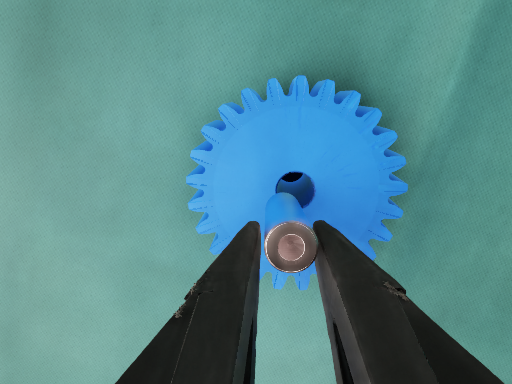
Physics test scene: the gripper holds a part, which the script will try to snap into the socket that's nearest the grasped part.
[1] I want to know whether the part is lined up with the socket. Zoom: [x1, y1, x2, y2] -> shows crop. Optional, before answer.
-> [200, 160, 340, 300]
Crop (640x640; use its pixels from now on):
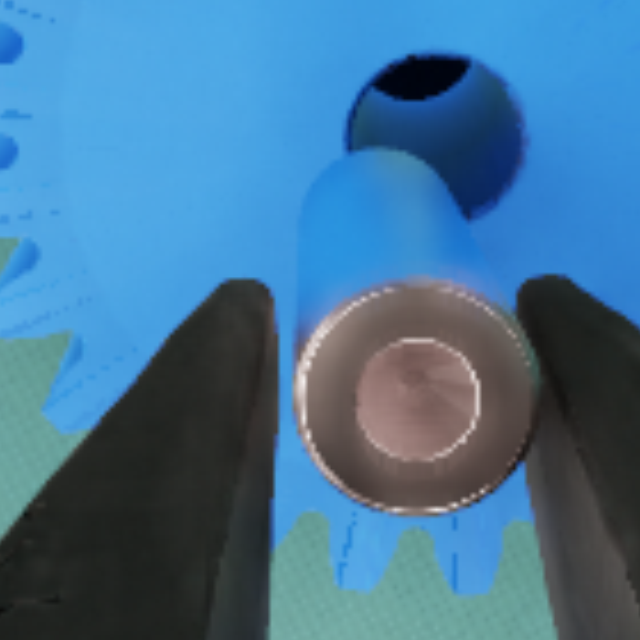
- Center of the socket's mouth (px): (436, 140)
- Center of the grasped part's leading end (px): (377, 226)
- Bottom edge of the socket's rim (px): (434, 222)
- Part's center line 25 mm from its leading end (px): (393, 293)
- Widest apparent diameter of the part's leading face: 159 px
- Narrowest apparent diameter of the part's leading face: 155 px
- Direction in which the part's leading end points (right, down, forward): [0.03, -0.12, 0.99]
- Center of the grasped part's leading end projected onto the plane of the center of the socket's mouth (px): (375, 193)
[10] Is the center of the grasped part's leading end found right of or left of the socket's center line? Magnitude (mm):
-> 4.8 mm left
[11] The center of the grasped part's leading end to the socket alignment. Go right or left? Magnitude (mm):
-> 4.8 mm right
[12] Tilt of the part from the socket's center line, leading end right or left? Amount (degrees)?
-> 1 degree left
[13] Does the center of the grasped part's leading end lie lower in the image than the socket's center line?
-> Yes
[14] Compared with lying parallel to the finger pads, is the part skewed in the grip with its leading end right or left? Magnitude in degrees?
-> 2 degrees left
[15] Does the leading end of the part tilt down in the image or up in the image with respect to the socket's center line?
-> Down
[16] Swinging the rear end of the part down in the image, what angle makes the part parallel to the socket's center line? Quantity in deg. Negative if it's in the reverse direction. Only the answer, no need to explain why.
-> 7
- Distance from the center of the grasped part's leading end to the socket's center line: 6.6 mm
